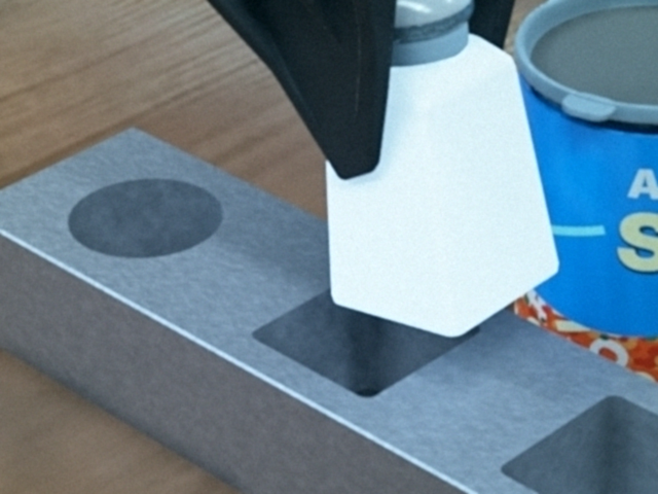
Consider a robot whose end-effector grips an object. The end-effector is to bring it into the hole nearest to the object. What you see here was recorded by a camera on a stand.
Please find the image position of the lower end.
[446, 288]
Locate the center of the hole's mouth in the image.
[365, 332]
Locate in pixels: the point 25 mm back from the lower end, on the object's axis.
[432, 186]
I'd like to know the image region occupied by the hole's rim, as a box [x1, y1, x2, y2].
[246, 268, 485, 400]
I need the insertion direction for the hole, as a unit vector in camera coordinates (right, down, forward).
[0.03, 0.85, 0.52]
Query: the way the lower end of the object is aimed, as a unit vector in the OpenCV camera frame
[0.14, 0.90, 0.42]
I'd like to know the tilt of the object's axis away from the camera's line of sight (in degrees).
64
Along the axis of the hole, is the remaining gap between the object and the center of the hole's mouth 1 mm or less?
No
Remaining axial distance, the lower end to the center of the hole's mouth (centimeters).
1.61 cm
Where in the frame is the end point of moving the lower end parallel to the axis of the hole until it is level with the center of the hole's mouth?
[446, 348]
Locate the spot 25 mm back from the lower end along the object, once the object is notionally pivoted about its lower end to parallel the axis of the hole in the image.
[446, 191]
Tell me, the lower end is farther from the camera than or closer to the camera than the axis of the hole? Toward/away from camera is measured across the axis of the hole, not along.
Closer
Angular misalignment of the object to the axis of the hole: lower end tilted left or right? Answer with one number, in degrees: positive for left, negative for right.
-7
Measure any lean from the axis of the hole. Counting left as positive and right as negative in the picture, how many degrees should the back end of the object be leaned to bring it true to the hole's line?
-7°
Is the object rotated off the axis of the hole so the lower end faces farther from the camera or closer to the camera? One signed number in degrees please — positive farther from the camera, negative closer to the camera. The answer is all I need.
-6
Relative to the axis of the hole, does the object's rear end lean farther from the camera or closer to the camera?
Farther
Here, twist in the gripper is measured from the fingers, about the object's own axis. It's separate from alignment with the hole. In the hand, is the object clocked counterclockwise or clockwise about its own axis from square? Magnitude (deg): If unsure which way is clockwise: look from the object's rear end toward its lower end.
3° counterclockwise
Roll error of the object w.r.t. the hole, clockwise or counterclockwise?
Counterclockwise
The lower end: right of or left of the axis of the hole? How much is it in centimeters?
1.83 cm right
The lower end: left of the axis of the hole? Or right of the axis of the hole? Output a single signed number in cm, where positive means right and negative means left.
1.83
